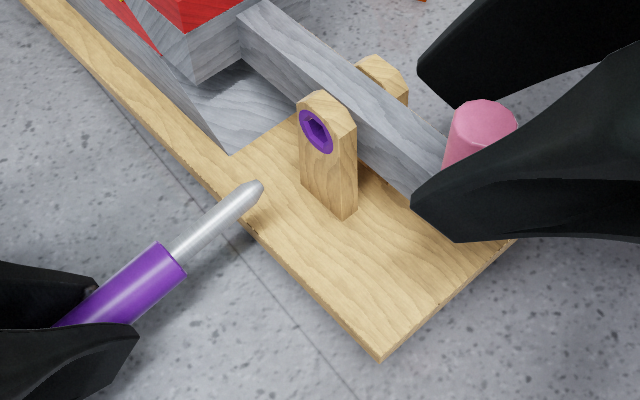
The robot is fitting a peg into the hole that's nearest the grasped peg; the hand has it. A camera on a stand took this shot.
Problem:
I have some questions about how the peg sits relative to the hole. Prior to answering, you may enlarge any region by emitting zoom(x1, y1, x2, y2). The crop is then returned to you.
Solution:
zoom(170, 70, 360, 260)
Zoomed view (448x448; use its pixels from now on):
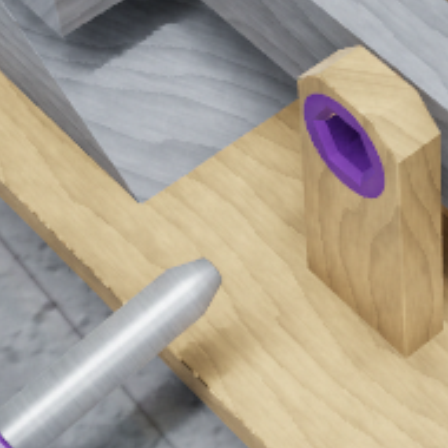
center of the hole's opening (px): x=345, y=145
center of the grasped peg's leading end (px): x=213, y=268
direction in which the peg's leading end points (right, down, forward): [0.74, -0.64, 0.21]
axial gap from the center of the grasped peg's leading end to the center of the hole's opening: 24.1 mm
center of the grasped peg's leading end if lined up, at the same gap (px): x=210, y=240
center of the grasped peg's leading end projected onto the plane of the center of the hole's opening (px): x=345, y=174
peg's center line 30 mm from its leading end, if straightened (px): x=34, y=395
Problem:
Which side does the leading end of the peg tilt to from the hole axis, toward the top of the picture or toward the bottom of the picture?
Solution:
up
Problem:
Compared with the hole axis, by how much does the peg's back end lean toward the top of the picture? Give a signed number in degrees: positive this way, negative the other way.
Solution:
-5
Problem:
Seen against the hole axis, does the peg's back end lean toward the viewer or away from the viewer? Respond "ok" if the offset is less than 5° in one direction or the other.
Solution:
away
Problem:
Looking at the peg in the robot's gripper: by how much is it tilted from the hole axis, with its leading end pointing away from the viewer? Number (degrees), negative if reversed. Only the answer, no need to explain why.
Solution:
-9
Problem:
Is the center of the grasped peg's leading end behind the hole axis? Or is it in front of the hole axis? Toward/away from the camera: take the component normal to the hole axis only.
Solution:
behind
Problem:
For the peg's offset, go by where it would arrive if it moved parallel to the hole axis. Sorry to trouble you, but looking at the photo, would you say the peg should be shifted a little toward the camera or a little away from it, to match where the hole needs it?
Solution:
toward
